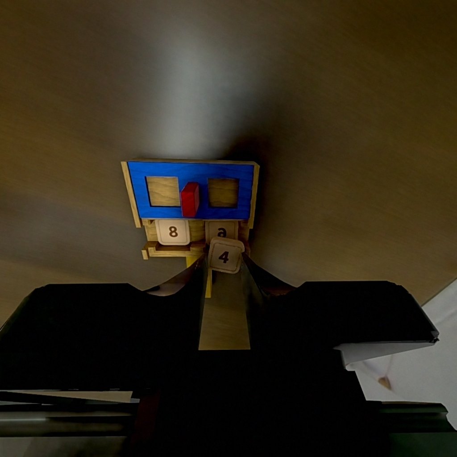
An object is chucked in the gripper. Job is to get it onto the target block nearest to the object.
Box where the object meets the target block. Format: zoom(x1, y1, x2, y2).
zoom(170, 200, 270, 300)
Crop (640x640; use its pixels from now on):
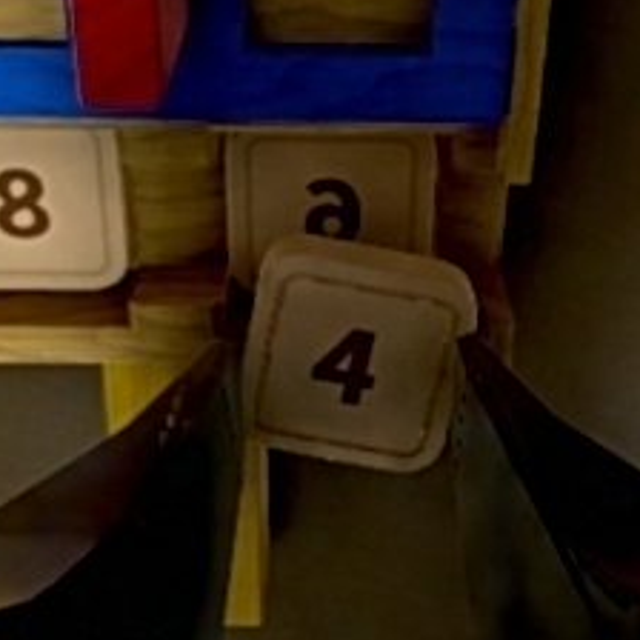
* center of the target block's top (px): [331, 213]
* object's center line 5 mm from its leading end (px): [353, 358]
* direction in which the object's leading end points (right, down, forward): [-0.02, -0.31, 0.95]
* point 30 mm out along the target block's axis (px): [332, 343]
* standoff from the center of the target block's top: 10.1 mm
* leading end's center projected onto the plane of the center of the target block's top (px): [352, 299]

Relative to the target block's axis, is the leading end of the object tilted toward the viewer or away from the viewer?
away

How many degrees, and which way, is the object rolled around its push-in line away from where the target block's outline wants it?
11° clockwise.

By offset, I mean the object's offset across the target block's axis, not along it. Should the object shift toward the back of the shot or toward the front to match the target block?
Toward the front

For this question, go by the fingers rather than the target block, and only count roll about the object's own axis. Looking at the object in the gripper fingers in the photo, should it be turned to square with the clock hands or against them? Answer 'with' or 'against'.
against

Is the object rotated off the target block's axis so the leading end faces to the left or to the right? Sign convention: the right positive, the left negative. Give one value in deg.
1

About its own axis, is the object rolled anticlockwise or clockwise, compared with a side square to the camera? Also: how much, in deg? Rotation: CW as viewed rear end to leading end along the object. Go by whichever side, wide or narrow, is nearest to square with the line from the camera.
12° clockwise
